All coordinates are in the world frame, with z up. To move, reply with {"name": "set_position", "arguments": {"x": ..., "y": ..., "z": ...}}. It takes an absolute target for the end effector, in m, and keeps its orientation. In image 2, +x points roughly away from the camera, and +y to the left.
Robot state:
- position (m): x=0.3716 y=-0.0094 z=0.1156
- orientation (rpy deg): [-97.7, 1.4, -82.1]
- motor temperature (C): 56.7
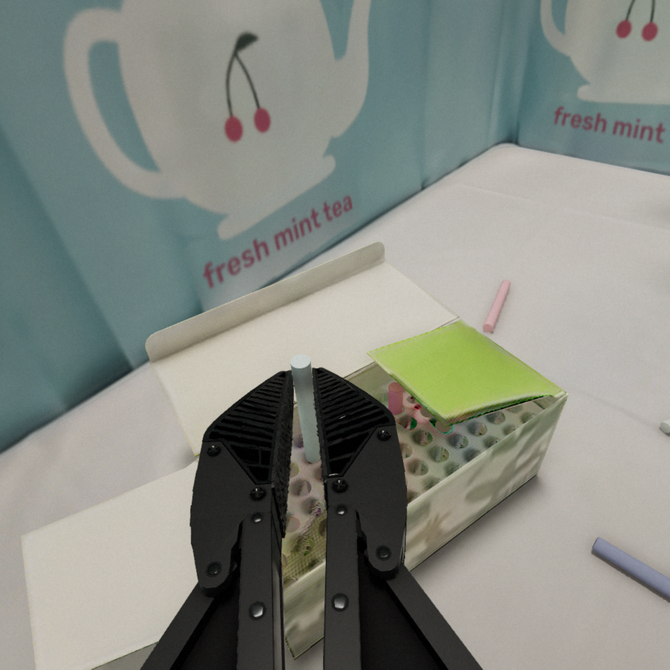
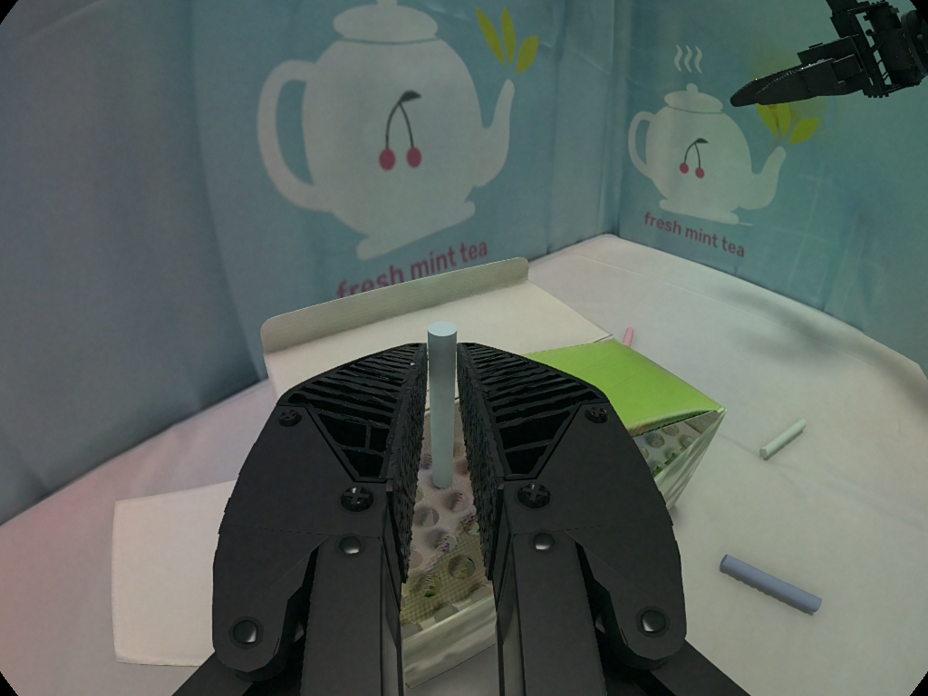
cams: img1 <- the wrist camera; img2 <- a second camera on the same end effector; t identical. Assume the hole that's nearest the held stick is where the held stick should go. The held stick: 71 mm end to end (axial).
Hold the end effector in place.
{"name": "set_position", "arguments": {"x": 0.3716, "y": -0.0094, "z": 0.1156}}
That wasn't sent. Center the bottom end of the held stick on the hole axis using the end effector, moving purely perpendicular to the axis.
{"name": "set_position", "arguments": {"x": 0.3718, "y": -0.0093, "z": 0.1156}}
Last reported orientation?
[-97.7, 1.4, -82.1]
